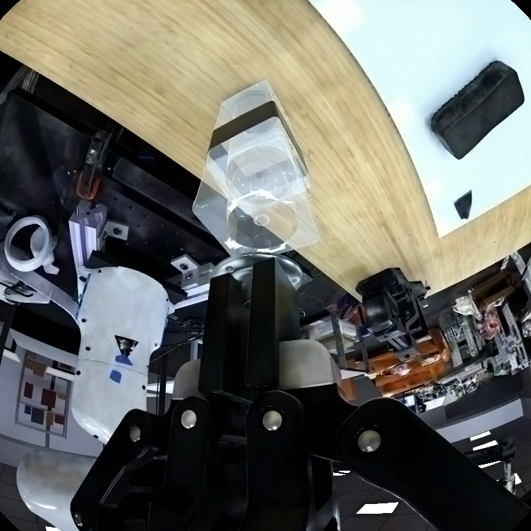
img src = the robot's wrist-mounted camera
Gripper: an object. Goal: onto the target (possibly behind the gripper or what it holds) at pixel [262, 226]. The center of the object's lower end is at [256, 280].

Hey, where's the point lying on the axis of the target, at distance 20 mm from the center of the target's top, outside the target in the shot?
[264, 263]

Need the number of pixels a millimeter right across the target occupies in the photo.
2.3

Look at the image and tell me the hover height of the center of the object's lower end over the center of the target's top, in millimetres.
31.4 mm

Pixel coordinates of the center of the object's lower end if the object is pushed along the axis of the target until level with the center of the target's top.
[254, 216]

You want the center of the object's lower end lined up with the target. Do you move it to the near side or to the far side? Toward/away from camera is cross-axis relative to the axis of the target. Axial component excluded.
Far side

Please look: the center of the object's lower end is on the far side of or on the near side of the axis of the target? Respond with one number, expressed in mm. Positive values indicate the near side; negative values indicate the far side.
+6.3
